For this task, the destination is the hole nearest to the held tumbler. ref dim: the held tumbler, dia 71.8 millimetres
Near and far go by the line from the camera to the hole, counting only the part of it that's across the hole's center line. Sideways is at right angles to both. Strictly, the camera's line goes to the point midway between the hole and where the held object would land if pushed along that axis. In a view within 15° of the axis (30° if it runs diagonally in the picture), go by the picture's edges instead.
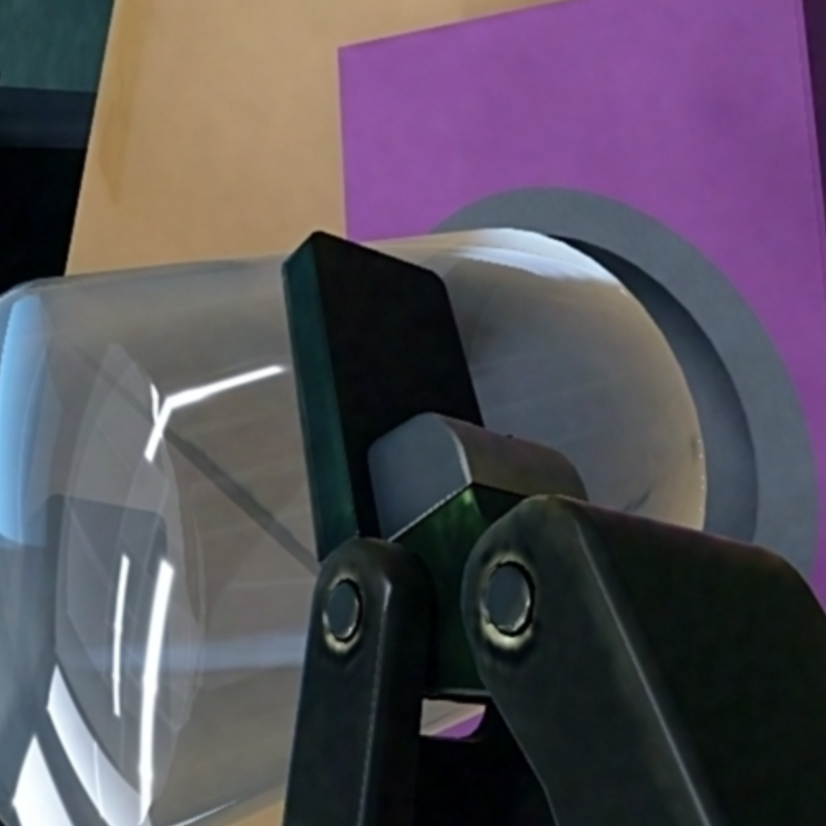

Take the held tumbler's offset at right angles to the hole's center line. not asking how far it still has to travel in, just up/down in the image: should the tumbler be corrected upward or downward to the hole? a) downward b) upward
a

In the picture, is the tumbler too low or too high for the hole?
It's too high in the picture.

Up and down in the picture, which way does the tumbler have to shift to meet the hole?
Down
